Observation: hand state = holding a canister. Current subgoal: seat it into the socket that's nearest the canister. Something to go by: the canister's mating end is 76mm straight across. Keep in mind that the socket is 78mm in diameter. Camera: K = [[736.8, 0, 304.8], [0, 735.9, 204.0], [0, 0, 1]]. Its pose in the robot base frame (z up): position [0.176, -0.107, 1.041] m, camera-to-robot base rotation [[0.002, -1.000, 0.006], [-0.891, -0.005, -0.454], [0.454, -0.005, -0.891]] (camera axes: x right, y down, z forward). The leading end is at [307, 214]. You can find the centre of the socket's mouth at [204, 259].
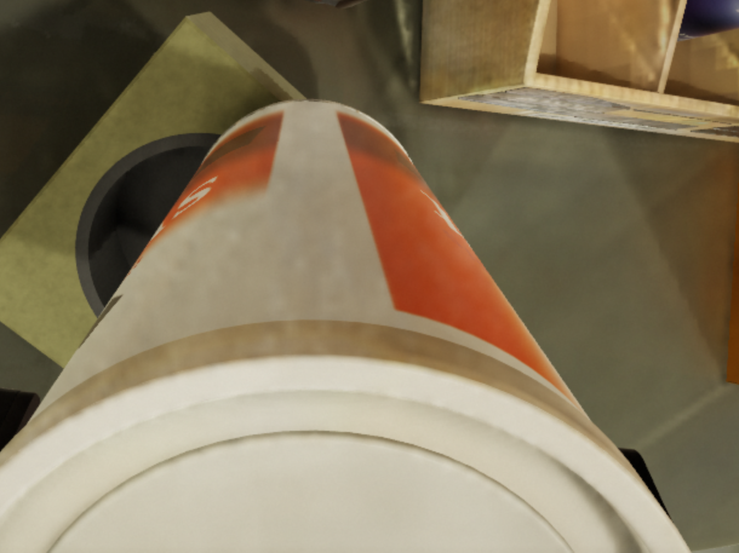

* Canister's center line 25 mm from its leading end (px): [307, 237]
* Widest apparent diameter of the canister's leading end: 232 px
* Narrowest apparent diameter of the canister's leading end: 222 px
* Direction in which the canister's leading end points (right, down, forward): [0.00, -0.26, 0.97]
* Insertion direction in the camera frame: [-0.01, -0.28, 0.96]
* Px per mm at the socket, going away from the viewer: 2.8
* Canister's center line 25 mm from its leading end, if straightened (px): [307, 239]
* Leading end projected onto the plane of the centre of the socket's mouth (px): [307, 212]
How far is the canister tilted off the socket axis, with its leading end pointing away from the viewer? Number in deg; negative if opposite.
+1
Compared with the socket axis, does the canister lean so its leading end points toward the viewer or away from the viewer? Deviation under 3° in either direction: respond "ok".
ok
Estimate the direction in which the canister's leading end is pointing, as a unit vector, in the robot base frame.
[0.26, -0.44, -0.86]
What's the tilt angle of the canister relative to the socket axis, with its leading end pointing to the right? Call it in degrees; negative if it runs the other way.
+1
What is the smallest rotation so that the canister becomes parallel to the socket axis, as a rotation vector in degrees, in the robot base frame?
[0, -1, 1]
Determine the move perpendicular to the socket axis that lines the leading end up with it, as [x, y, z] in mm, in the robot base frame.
[-16.0, 28.7, -19.6]
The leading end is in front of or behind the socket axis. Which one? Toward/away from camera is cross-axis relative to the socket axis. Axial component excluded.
In front
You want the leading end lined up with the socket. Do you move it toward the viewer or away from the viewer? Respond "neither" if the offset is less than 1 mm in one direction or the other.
Away
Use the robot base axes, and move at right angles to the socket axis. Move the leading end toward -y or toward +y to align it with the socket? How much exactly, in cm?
2.9 cm +y
